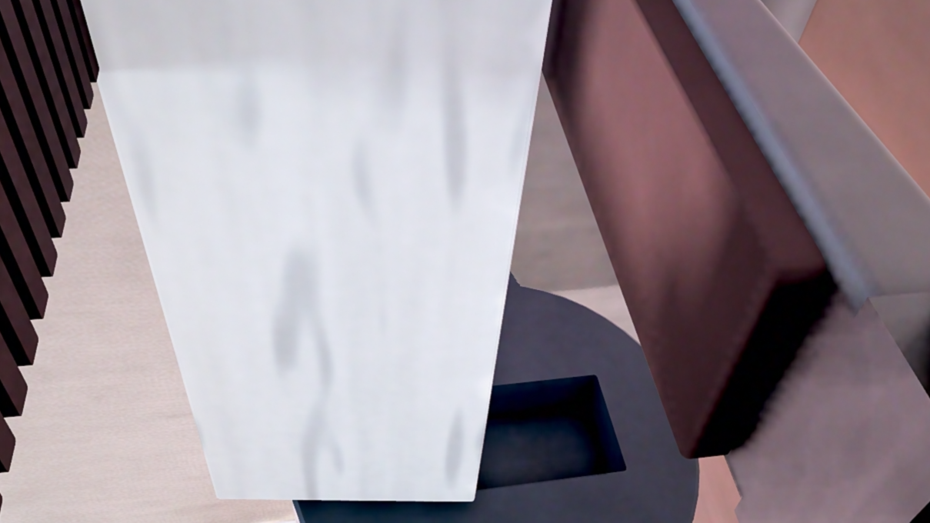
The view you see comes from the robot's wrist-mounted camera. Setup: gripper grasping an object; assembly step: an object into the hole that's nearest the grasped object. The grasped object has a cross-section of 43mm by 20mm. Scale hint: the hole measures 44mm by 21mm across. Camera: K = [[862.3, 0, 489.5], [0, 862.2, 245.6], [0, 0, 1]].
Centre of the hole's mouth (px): x=495, y=434
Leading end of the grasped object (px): x=351, y=449
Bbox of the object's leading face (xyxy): [216, 398, 474, 502]
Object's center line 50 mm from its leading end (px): x=341, y=254
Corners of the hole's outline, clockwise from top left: x=369, y=399, x=596, y=374, x=627, y=470, x=380, y=502
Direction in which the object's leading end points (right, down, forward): [-0.09, 0.69, 0.72]
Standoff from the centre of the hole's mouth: 0.7 mm
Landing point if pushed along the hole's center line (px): x=351, y=451
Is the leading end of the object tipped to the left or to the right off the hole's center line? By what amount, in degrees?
0 degrees
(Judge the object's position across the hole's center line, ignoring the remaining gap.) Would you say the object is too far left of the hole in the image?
Yes
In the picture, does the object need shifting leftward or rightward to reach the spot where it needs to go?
It needs shifting rightward.
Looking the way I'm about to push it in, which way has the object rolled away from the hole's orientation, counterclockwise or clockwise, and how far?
Clockwise, 8°.
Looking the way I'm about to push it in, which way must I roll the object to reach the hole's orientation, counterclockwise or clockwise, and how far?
Counterclockwise, 8°.
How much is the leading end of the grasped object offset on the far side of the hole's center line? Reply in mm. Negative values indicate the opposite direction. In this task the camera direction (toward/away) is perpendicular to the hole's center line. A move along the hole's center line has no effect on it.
-4.4
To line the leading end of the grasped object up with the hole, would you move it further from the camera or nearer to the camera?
Further
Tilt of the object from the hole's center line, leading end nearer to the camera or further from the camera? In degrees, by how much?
0 degrees
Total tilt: 1 degree
